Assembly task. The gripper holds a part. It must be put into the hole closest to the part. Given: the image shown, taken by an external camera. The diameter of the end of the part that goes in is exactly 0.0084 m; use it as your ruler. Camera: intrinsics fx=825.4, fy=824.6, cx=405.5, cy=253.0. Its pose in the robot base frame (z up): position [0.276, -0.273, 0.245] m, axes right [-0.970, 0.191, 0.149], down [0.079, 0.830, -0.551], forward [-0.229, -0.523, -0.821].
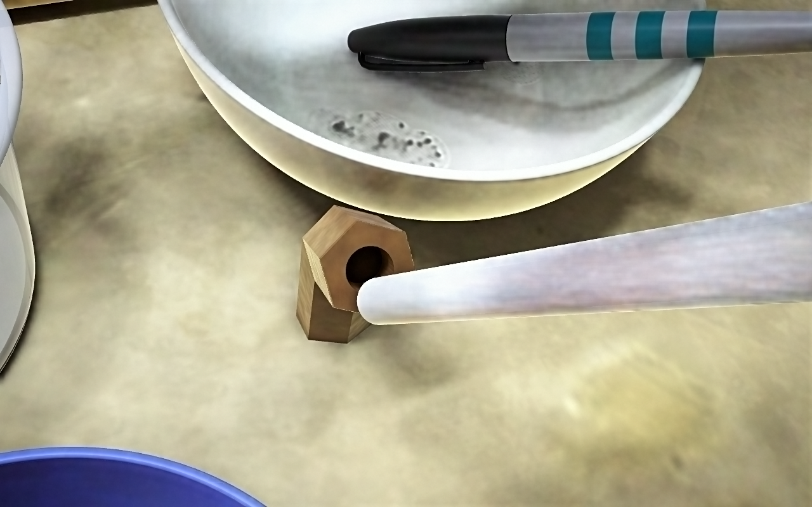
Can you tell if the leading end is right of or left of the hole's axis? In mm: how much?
0.5 mm left

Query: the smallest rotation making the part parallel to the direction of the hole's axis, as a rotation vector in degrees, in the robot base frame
[-14, 10, -9]

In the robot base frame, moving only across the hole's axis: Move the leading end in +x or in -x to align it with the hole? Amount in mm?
0.6 mm -x

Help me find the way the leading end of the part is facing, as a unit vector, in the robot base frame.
[0.24, -0.47, -0.85]

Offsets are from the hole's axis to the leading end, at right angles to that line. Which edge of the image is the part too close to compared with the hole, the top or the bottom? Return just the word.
bottom

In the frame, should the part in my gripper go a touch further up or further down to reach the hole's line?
up

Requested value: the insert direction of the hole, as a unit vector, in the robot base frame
[0.00, -0.68, -0.73]

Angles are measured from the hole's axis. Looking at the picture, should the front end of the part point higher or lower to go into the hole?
higher

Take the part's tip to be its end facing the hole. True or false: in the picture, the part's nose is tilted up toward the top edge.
False

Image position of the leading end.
(377, 301)

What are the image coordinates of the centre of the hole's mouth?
(370, 270)

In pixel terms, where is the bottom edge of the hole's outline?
(370, 294)

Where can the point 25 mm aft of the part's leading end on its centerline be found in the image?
(446, 293)

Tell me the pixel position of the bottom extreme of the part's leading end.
(380, 324)

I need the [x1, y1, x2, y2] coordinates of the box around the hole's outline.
[345, 246, 394, 294]

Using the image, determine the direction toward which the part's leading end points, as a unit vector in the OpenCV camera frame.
[-0.45, 0.10, 0.89]

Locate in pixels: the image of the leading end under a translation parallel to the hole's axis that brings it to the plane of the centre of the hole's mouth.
(367, 290)

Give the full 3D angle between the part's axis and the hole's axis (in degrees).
20
